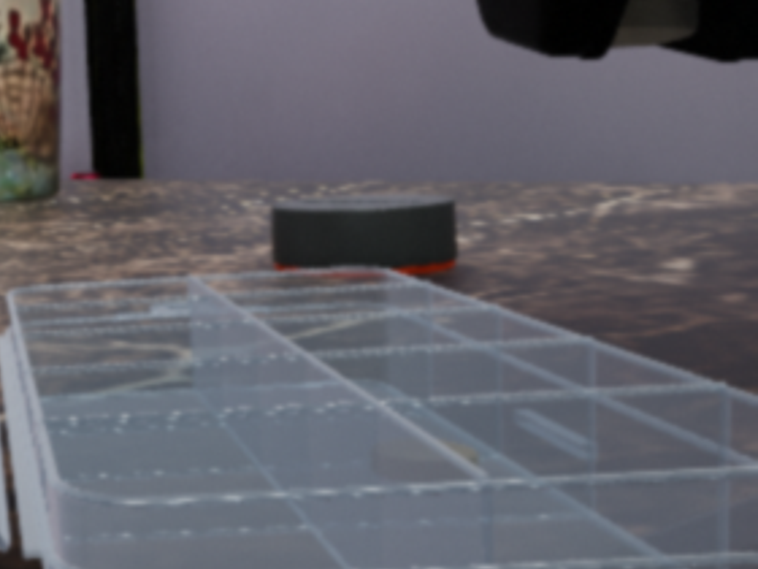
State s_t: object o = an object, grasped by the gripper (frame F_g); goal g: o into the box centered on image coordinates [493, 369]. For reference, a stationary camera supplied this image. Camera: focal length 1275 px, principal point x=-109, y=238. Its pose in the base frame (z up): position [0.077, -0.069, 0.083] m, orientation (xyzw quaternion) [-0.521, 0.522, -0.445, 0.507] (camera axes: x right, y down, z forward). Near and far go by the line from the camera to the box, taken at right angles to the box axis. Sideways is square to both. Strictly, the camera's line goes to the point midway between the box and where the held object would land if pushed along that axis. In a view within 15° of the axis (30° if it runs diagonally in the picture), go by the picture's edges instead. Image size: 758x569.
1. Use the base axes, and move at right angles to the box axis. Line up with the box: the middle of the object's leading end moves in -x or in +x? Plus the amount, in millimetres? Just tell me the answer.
18.2 mm +x
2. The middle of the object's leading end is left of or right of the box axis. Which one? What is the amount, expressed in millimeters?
10.3 mm right
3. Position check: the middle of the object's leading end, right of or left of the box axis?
Right
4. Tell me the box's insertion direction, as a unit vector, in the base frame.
[0.00, 0.00, -1.00]
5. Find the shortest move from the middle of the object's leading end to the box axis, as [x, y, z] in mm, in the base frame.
[18.2, 3.3, 0.0]
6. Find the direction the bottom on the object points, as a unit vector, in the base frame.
[0.00, 0.08, -1.00]
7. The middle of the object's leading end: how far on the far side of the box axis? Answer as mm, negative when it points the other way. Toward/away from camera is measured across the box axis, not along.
-15.3
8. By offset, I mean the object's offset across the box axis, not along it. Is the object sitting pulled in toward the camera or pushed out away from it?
Pulled in toward the camera, 15.3 mm.
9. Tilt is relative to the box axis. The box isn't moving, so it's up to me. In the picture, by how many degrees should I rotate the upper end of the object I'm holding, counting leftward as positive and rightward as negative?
4°
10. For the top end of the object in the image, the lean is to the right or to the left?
right
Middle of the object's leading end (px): x=613, y=47
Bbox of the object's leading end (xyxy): [534, 43, 697, 51]
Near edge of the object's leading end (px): x=617, y=43
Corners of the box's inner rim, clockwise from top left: x=310, y=355, x=588, y=340, x=717, y=386, x=380, y=403
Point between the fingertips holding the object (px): x=622, y=44
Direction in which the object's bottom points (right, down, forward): [-0.02, 1.00, 0.10]
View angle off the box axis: 78 degrees
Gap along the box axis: 30.9 mm
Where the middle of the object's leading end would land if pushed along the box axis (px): x=619, y=407
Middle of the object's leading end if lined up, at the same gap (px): x=486, y=60
